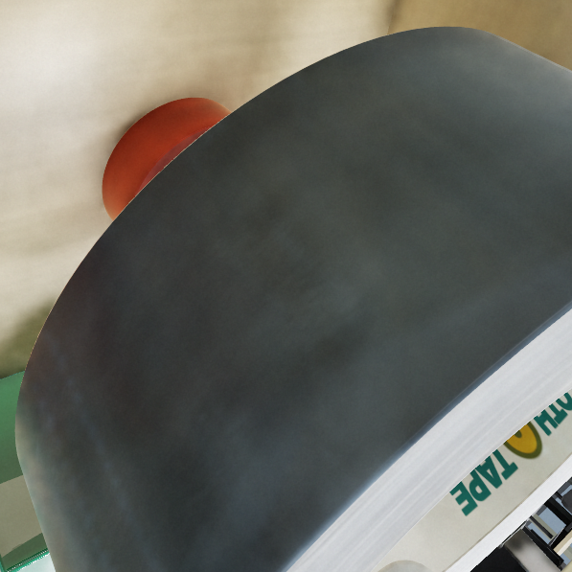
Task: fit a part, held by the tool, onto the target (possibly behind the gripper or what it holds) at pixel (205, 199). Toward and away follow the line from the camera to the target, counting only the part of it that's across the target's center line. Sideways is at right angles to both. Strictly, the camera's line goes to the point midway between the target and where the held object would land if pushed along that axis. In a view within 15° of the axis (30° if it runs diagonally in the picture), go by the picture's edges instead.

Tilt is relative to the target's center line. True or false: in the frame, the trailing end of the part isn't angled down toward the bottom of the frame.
False

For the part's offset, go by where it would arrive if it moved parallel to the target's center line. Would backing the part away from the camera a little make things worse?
No

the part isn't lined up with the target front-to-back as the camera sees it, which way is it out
forward, toward the camera

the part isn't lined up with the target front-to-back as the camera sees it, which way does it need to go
back, away from the camera
